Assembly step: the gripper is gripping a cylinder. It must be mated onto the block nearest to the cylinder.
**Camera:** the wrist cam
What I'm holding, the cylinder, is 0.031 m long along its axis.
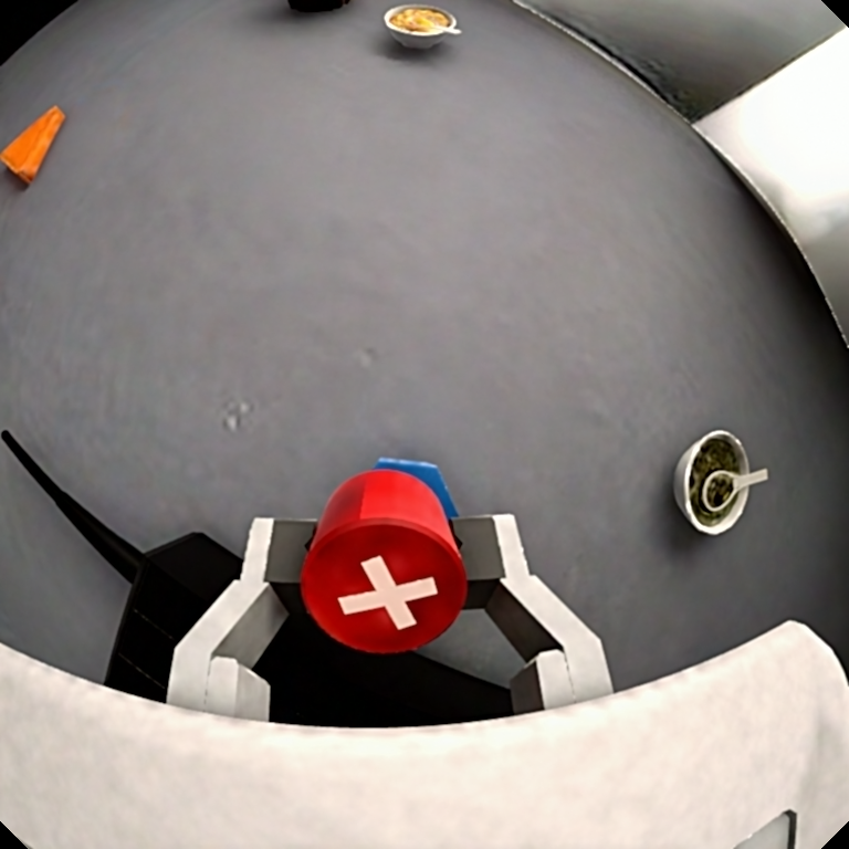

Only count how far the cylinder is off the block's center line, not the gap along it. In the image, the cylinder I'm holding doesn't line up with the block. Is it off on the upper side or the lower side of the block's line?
lower
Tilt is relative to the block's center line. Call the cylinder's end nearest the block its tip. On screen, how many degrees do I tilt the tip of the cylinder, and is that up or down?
13°, down
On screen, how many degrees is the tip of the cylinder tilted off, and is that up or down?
13°, up
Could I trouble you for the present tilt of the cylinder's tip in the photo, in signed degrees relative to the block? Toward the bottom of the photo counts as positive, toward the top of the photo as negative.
-13°
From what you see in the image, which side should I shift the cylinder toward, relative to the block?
The right
